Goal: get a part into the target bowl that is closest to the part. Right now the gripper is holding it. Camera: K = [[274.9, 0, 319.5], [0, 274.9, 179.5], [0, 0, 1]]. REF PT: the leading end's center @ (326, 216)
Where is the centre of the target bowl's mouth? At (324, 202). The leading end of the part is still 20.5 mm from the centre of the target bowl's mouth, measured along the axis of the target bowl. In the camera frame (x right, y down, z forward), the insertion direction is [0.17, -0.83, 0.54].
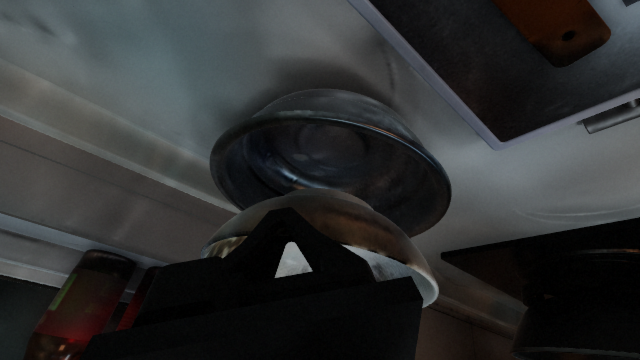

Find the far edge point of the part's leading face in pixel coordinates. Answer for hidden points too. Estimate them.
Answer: (322, 237)
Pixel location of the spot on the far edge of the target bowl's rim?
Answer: (318, 240)
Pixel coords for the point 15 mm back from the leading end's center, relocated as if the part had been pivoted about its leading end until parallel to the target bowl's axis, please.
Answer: (323, 232)
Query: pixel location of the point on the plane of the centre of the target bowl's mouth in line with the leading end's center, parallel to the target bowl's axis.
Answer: (329, 197)
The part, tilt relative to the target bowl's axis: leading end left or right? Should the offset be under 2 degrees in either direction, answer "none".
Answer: none
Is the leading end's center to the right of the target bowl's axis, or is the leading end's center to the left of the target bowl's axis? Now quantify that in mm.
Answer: Right, 4.1 mm
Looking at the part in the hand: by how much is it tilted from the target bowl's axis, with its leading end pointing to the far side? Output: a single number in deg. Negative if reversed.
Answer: 3
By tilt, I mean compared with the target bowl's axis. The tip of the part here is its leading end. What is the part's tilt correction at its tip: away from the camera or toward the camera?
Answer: The tip needs 3° toward the camera.
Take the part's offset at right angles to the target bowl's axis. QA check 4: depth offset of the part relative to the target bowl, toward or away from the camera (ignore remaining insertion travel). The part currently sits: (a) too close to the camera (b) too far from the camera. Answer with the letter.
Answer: a
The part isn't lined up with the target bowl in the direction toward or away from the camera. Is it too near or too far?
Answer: Too near
